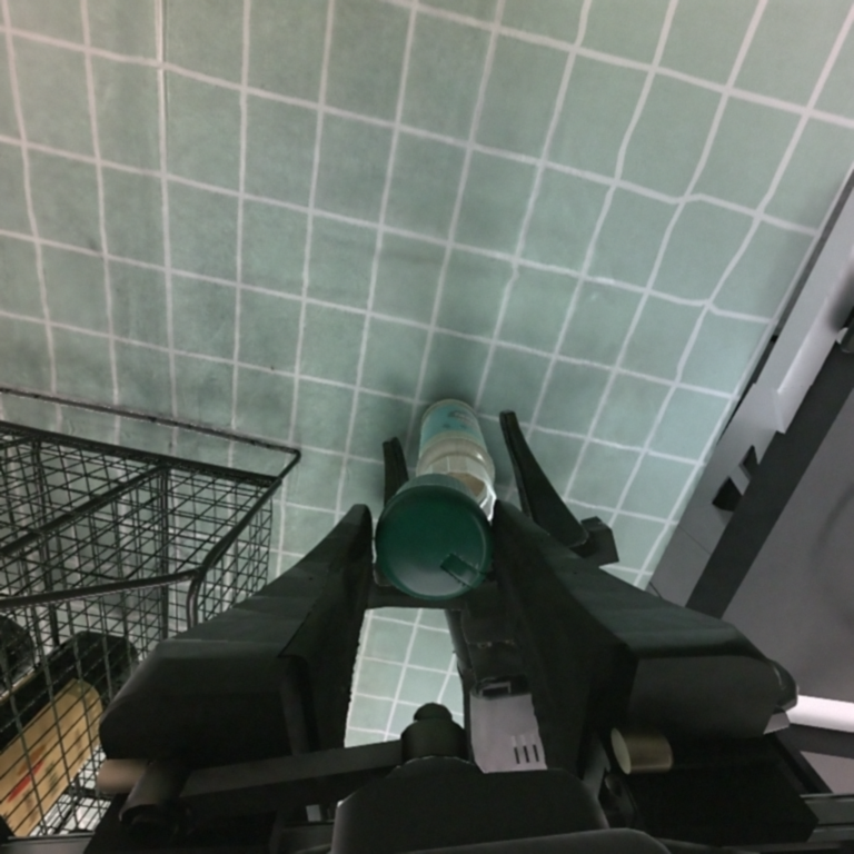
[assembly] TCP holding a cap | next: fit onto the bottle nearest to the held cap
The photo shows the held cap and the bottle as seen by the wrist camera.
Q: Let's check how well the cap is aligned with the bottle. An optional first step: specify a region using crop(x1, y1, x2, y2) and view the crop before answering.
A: crop(340, 430, 550, 640)
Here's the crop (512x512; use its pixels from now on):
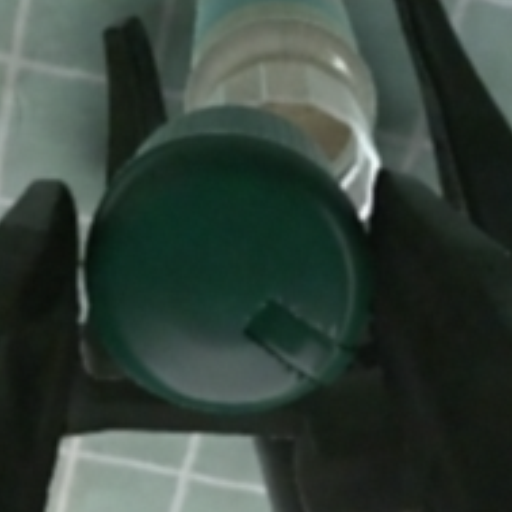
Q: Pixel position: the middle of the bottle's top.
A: (283, 180)
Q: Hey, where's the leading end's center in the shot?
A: (230, 210)
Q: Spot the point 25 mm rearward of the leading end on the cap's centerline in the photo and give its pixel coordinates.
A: (230, 295)
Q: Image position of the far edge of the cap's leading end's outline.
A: (236, 314)
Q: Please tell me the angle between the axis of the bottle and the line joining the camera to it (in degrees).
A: 32°
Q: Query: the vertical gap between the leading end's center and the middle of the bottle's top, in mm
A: 12.8 mm
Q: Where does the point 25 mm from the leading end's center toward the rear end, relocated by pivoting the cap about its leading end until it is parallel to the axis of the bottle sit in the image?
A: (229, 327)
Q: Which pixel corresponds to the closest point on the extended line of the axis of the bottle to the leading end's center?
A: (288, 226)
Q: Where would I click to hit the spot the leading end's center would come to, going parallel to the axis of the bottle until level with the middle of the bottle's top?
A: (231, 166)
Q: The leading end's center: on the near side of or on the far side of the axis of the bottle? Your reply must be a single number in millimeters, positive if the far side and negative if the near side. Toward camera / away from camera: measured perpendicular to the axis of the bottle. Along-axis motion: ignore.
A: -3.0
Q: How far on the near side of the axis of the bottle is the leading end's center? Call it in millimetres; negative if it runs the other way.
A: 3.0
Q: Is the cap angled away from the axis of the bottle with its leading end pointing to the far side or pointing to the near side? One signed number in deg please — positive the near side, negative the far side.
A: -10
